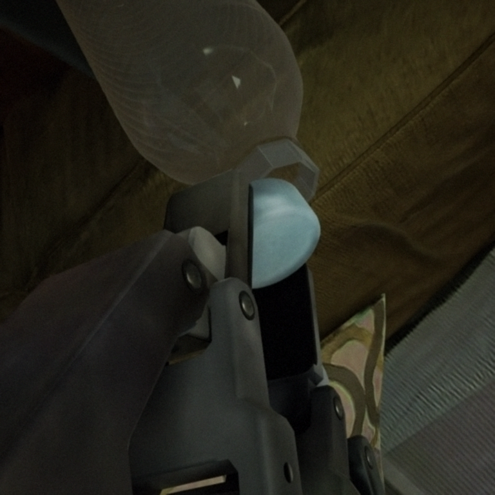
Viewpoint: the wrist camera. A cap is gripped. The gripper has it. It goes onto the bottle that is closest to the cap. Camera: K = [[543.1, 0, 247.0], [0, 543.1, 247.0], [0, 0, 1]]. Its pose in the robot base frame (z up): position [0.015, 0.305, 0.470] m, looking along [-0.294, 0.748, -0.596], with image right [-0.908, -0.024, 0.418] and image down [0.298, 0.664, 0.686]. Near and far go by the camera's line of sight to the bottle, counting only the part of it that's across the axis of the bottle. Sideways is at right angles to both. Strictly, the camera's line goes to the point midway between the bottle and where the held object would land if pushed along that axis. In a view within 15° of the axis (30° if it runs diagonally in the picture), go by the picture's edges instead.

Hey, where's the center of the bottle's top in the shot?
(282, 193)
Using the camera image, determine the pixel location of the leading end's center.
(252, 220)
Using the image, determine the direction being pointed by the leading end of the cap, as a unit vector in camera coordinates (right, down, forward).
[-0.41, -0.69, 0.60]
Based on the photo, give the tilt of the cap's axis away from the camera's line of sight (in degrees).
51 deg
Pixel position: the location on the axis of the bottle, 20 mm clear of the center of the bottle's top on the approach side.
(317, 241)
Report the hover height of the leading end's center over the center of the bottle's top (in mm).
4 mm
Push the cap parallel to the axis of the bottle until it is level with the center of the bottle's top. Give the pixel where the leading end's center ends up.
(246, 211)
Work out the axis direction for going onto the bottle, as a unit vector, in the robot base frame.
[0.00, 0.00, -1.00]
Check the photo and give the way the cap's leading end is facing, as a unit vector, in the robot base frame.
[-0.01, 0.00, -1.00]
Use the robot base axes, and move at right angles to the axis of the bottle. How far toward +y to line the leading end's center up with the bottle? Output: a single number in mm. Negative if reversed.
-3
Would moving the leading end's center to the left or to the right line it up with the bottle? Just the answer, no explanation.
Right
